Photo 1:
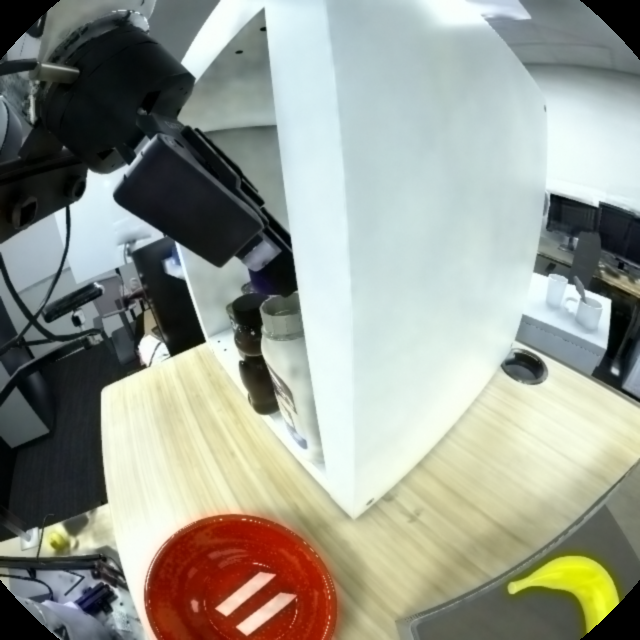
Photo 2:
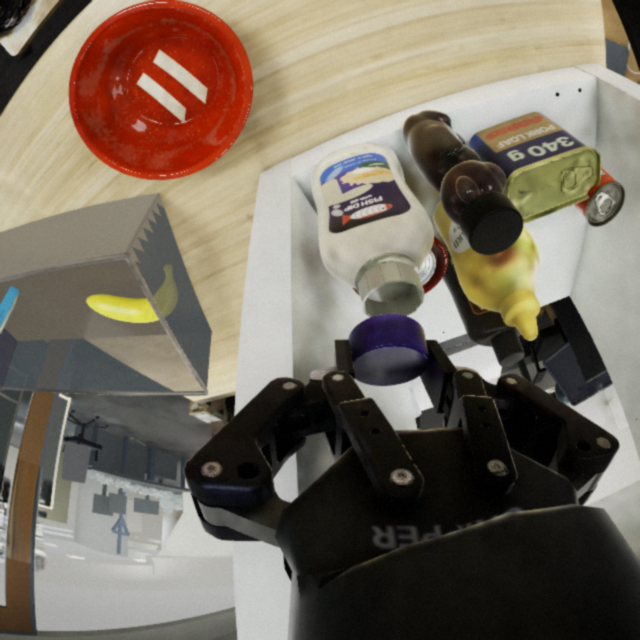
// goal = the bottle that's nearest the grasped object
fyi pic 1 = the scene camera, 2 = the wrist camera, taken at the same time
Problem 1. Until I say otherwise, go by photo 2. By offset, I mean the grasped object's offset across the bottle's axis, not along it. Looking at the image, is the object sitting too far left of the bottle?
Yes

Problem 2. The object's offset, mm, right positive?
-8.8 mm

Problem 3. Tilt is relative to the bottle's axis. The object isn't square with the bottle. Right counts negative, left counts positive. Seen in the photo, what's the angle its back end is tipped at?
5°

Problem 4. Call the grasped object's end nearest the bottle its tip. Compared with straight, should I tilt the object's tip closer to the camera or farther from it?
Closer to the camera.

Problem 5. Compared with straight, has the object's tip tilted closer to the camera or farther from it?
Farther from the camera.
